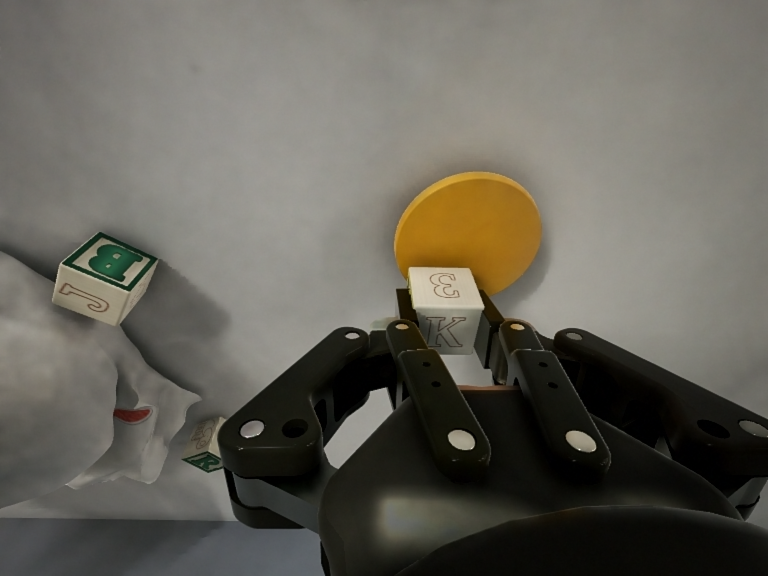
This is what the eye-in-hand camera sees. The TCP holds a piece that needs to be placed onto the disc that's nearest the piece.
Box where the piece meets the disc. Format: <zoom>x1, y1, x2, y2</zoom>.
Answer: <zoom>260, 110, 610, 460</zoom>
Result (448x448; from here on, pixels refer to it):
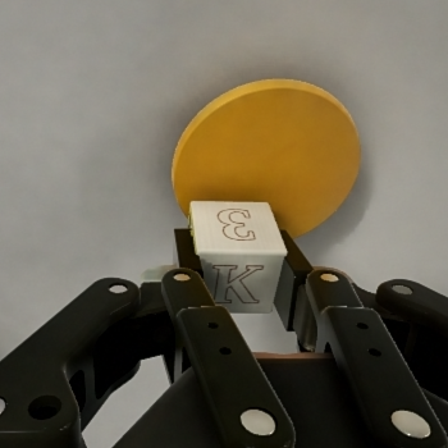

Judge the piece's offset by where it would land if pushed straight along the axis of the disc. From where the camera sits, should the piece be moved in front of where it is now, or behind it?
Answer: in front

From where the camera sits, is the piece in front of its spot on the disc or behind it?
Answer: behind

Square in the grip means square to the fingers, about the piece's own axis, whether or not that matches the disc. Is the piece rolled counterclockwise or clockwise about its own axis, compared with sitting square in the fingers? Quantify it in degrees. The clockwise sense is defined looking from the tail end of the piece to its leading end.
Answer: 1 degree clockwise

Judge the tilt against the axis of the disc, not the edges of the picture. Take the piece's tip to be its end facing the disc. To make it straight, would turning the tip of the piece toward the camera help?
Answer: Yes

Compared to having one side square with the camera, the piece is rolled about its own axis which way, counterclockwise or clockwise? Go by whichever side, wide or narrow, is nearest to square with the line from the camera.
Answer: Clockwise
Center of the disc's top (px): [266, 177]
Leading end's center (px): [224, 231]
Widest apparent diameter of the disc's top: 193 px
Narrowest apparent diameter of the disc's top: 154 px
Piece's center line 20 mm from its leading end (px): [232, 265]
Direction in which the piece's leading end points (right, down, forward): [-0.02, -0.60, 0.80]
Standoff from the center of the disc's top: 7.2 mm
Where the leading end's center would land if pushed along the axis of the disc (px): [222, 220]
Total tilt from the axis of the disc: 2 degrees
